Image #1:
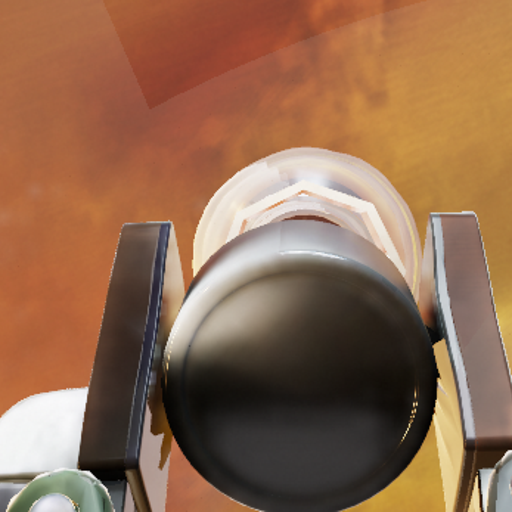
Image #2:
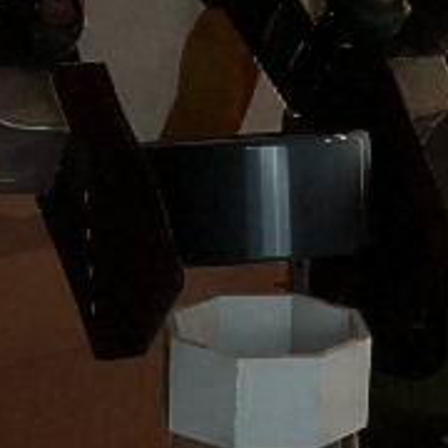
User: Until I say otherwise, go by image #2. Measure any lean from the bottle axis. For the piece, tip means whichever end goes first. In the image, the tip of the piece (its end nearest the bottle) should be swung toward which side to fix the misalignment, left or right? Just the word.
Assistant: left

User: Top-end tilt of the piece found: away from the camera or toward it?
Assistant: The top end is tilted 13° away from the camera.

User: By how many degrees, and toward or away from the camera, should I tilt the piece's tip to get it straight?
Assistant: 13 degrees, away from the camera.

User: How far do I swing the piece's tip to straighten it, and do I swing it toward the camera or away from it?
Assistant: 13°, away from the camera

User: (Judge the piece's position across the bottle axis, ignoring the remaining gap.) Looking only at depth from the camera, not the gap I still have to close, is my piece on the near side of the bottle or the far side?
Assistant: It's on the far side.

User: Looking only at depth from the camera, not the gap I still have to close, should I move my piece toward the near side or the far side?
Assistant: Toward the near side.

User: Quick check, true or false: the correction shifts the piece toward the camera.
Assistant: True

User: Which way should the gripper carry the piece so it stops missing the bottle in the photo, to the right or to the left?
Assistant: It should carry it to the right.
